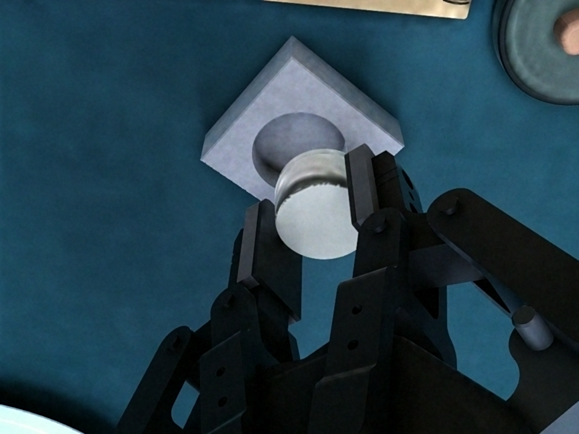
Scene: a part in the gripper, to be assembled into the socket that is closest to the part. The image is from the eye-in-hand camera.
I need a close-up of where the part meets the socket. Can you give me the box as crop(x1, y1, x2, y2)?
crop(160, 0, 410, 250)
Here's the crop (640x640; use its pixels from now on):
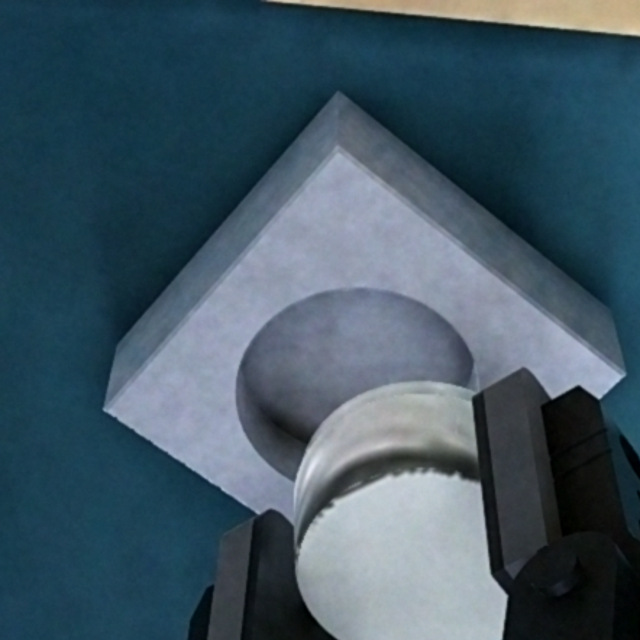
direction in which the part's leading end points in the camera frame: [0.02, -0.60, 0.80]
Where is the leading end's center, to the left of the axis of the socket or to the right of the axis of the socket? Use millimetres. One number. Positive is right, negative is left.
7.6
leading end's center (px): x=418, y=481
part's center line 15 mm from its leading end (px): x=420, y=552
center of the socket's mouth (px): x=357, y=396
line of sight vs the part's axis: 35°
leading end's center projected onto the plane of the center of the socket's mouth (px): x=413, y=394
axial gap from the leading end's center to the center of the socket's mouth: 21.0 mm
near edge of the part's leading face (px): x=416, y=379
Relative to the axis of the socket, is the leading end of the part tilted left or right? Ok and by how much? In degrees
right, 1°
